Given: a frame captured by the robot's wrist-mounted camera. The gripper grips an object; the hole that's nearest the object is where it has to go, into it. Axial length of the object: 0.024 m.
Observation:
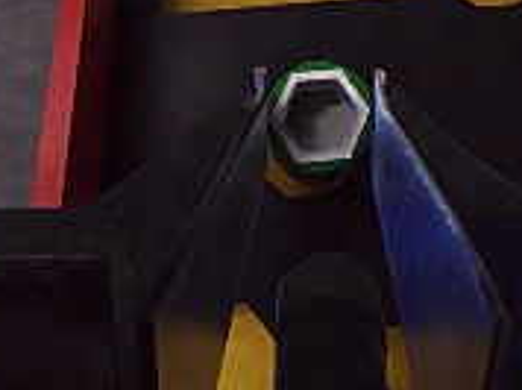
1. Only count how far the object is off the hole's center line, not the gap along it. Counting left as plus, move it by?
3.0 mm

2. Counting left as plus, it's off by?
-3.0 mm

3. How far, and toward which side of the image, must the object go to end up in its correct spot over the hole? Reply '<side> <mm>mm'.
left 3.0mm

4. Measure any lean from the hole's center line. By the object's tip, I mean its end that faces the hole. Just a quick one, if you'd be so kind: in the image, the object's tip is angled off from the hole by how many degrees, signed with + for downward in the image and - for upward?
-5°
